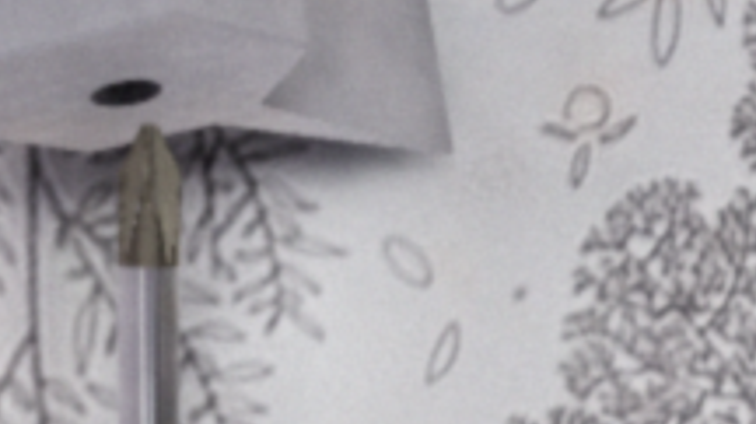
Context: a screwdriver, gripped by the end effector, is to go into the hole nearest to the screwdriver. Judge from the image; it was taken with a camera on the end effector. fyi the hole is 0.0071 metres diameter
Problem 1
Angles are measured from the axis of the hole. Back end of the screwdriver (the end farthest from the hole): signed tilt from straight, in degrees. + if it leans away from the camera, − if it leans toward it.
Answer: 16°
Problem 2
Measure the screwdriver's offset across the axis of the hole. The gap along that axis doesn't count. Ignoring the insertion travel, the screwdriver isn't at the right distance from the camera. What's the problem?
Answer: It's too close to the camera.
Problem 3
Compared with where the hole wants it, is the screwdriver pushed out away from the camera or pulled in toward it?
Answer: Pulled in
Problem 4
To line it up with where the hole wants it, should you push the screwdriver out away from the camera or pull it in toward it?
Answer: Push out
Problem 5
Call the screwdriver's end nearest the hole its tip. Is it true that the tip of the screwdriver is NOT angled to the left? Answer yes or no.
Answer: yes
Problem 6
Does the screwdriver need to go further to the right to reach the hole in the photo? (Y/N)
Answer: N
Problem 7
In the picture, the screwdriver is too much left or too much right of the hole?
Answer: Too much right
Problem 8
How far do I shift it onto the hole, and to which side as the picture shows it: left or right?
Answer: 2 mm to the left
